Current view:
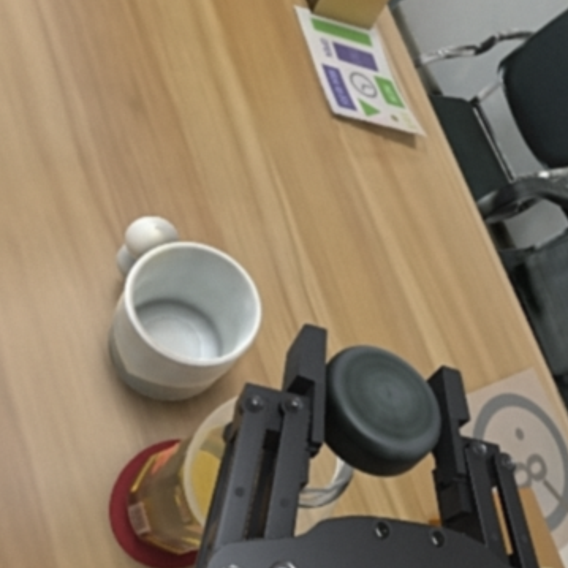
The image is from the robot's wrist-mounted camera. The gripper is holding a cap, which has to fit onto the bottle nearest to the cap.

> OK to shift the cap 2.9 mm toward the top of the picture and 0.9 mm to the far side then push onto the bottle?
No. That move goes the wrong way. Tilt the cap's rear end 17° toward the bottom of the picture and 7° to the near side, pivoting on its leading end. Shift the cap 2.9 mm toward the bottom of the picture and 0.9 mm to the far side. Then guide it straight on.
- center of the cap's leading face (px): (368, 416)
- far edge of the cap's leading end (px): (410, 402)
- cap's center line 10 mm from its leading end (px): (384, 399)
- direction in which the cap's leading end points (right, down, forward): [-0.48, 0.60, 0.64]
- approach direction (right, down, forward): [-0.52, 0.33, 0.79]
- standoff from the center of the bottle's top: 37.2 mm
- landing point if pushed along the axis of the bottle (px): (315, 438)
